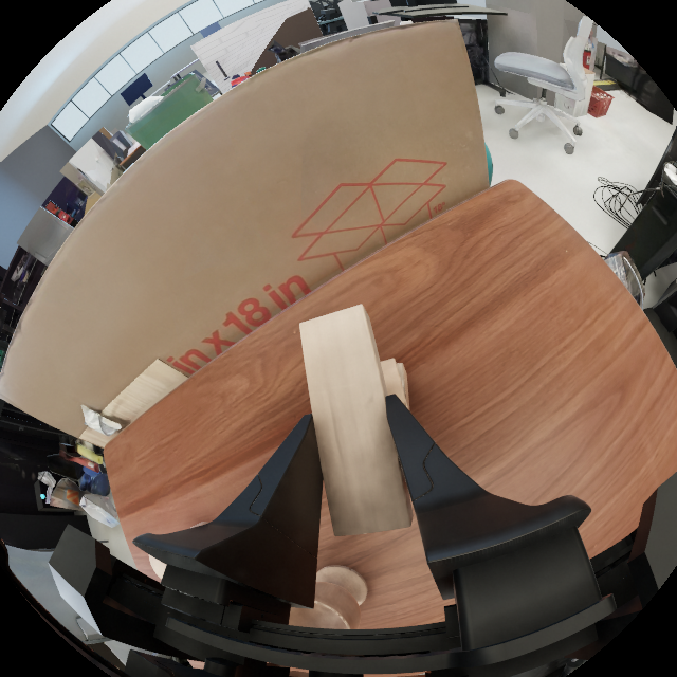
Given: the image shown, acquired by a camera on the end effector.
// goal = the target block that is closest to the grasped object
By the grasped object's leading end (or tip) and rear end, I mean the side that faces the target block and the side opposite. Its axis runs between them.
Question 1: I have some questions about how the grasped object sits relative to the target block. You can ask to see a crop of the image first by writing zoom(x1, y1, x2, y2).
zoom(170, 310, 450, 590)
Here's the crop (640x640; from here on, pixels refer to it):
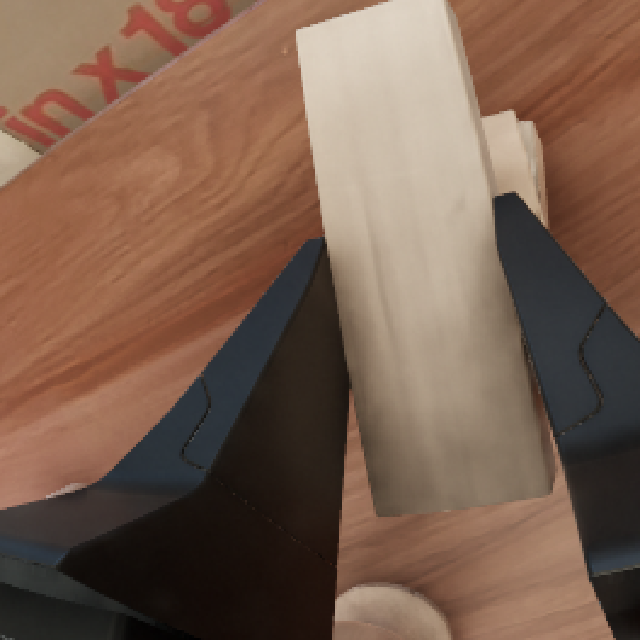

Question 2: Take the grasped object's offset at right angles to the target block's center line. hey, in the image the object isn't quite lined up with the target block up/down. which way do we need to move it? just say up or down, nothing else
up

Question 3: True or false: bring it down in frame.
False

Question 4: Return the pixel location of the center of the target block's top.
[468, 180]

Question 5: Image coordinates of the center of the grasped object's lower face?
[431, 252]

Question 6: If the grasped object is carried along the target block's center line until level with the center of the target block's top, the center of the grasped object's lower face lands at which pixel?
[461, 258]

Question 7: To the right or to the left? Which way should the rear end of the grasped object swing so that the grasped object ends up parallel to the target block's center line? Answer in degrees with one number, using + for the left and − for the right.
0

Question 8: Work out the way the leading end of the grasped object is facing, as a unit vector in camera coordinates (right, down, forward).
[0.29, 0.33, 0.90]

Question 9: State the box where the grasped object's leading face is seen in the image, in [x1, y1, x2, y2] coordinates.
[322, 15, 557, 494]

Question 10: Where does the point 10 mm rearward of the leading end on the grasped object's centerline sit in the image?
[418, 249]

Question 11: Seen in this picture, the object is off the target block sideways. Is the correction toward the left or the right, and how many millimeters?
Toward the right, 2.2 mm

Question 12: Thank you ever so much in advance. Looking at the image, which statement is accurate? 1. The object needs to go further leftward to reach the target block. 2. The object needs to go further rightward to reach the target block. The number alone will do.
2

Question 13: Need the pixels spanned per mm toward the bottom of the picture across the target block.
4.2

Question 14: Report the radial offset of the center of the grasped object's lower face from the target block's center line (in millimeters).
18.4
